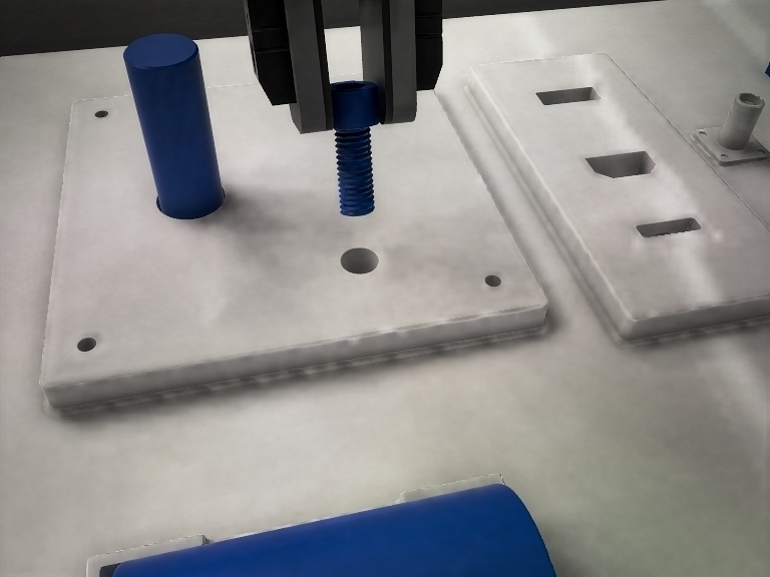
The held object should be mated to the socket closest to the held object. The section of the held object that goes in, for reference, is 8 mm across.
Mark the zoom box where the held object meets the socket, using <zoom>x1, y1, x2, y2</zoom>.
<zoom>220, 30, 490, 300</zoom>
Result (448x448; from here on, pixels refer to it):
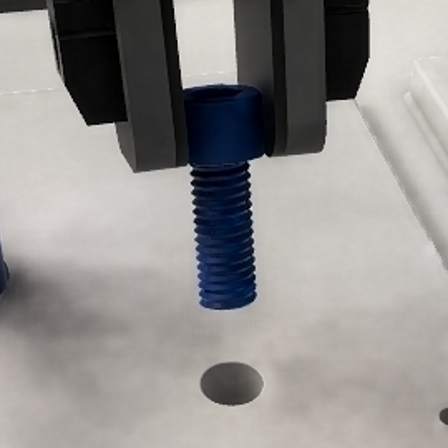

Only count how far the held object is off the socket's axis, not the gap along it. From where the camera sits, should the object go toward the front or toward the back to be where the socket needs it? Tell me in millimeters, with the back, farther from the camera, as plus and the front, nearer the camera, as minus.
-4.3 mm

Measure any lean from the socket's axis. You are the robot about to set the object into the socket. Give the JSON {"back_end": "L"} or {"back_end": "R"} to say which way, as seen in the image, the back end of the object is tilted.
{"back_end": "L"}

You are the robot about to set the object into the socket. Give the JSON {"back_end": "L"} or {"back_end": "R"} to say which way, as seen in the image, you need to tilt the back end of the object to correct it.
{"back_end": "R"}
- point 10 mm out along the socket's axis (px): [232, 329]
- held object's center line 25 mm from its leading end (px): [216, 118]

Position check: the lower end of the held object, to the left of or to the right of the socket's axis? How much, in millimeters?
left, 0.5 mm

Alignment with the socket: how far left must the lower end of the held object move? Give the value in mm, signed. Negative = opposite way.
-0.5
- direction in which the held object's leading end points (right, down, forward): [0.04, 0.90, 0.43]
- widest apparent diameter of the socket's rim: 61 px
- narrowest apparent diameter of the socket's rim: 42 px
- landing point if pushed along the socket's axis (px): [228, 362]
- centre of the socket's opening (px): [232, 382]

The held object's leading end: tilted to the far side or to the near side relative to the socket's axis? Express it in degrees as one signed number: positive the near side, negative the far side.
20

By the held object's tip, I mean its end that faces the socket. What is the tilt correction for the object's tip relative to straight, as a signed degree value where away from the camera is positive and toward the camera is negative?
+20°
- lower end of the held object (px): [228, 300]
